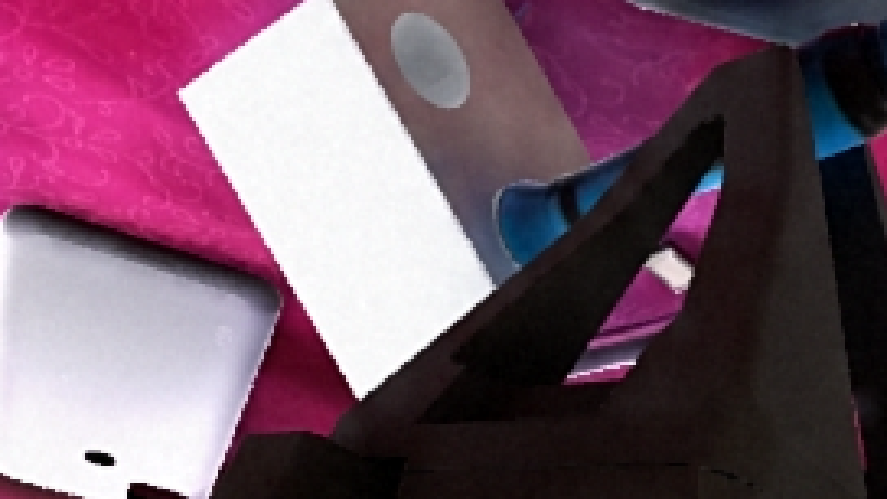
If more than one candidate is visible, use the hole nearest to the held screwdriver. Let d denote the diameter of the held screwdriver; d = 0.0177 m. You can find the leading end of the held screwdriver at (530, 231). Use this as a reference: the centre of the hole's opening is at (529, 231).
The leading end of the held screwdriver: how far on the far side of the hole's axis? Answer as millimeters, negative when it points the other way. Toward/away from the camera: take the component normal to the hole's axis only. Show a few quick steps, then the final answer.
Leading end at (530, 231), hole at (529, 231)
Gap along the axis ≈ 1.4 mm
Pushed straight in, it lands at (523, 233)
Its miss has a component of 5.8 px towards the camera
Scale that way ≈ 3.32 px/mm
Offset = 5.8 / 3.32 = 1.7 mm
So: -1.7

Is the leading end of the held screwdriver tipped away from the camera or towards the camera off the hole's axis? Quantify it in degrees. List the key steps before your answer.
If it were straight, the held screwdriver would be seen about 55° from end-on
It's seen about 54° from end-on
Its back end leans 55 - 54 = 1° towards the camera, so its leading end points away from the camera
So: away, 1°

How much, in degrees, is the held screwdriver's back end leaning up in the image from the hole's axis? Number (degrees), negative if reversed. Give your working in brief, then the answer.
Leading end at (530, 231)
50 mm back along its center line: (773, 120)
If it were straight, that would be at (772, 112)
The difference has a component of 6.8 px down in the image
At about 6.58 px/mm, that's 6.8 / 6.58 = 1.0 mm
Its back end leans asin(1.0 / 50) = 1° that way, so its leading end points up in the image
So: -1
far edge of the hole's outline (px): (555, 218)
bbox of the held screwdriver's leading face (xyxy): [494, 183, 563, 279]
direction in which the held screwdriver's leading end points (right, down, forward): [-0.79, 0.37, 0.49]
